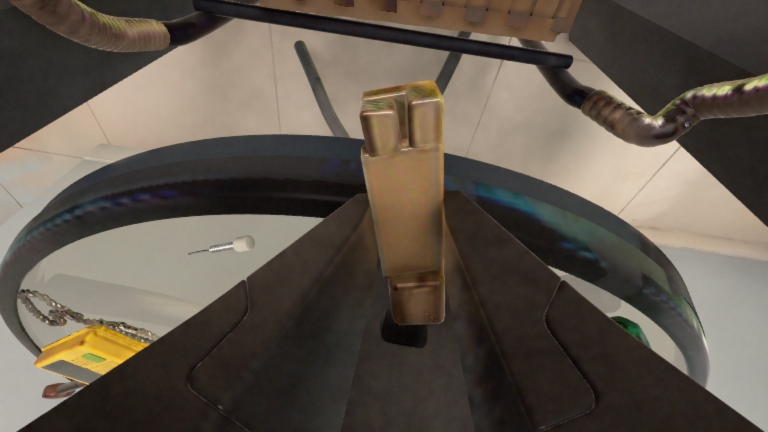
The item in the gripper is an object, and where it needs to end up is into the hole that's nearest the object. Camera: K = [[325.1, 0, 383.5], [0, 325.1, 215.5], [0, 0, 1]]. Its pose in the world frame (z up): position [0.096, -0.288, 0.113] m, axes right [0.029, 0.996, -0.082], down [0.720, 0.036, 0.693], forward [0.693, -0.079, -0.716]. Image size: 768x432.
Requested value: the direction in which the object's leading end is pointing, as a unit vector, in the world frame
[0.99, 0.09, 0.07]

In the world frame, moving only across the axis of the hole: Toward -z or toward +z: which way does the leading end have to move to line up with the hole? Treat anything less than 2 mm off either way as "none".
-z

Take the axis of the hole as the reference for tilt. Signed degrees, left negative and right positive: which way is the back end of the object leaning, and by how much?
-13°

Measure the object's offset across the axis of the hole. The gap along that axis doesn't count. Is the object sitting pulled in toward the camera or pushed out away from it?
Pulled in toward the camera, 9.8 mm.

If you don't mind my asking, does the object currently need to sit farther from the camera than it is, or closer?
farther

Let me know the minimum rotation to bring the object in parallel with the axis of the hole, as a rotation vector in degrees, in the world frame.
[0, 4, -12]

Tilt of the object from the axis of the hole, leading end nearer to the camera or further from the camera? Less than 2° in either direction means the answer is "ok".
ok

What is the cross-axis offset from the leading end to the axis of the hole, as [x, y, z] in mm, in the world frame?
[-0.1, -0.5, -10.2]

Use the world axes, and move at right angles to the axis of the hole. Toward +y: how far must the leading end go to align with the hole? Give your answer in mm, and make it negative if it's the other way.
-0.5
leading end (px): (417, 310)
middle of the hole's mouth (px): (403, 327)
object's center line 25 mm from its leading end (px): (412, 251)
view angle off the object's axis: 34°
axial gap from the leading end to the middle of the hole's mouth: 30.7 mm
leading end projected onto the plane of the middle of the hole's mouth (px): (404, 353)
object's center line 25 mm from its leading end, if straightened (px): (434, 258)
